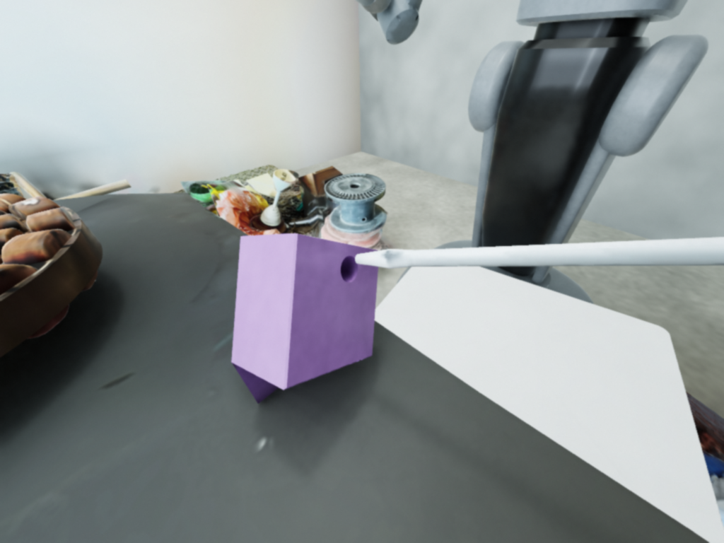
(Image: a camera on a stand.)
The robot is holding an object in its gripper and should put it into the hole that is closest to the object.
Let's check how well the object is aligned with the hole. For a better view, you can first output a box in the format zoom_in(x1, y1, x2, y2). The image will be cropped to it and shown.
zoom_in(330, 180, 460, 310)
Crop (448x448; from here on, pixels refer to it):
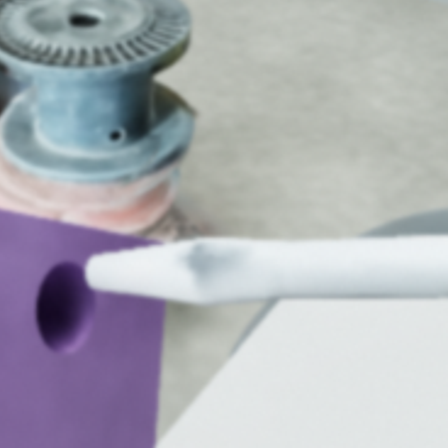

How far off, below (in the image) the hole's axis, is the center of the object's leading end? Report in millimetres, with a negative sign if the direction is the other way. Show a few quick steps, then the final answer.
Leading end at (95, 272), hole at (67, 308)
Gap along the axis ≈ 4.1 mm
Pushed straight in, it lands at (60, 271)
Its miss has a component of 36.1 px up in the image
Scale that way ≈ 10.83 px/mm
Offset = 36.1 / 10.83 = 3.3 mm
=> -3.3

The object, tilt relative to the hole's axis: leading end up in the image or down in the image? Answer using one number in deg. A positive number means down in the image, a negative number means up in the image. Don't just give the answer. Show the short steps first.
Leading end at (95, 272)
20 mm back along its center line: (306, 266)
If it were straight, that would be at (303, 279)
The difference has a component of 13.3 px up in the image
At about 13.19 px/mm, that's 13.3 / 13.19 = 1.0 mm
Its tail end leans asin(1.0 / 20) = 3° that way, so its leading end points down in the image
=> 3

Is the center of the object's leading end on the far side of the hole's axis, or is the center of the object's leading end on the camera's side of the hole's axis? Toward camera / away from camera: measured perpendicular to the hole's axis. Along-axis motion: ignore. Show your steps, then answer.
Leading end at (95, 272), hole at (67, 308)
Gap along the axis ≈ 4.1 mm
Pushed straight in, it lands at (60, 271)
Its miss has a component of 8.3 px towards the camera
Scale that way ≈ 6.9 px/mm
Offset = 8.3 / 6.9 = 1.2 mm
=> camera's side

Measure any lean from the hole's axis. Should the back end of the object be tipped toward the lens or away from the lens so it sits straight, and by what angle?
Toward the lens, 2°

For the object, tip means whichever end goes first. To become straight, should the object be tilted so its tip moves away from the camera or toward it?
It should be tilted so its tip moves away from the camera.

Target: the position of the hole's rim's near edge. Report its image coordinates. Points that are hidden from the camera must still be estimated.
(36, 307)

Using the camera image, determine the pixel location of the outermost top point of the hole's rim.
(69, 261)

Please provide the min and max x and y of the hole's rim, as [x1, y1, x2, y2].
[35, 261, 95, 354]

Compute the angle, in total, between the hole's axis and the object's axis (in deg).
3

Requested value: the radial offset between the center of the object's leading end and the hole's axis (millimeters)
3.5
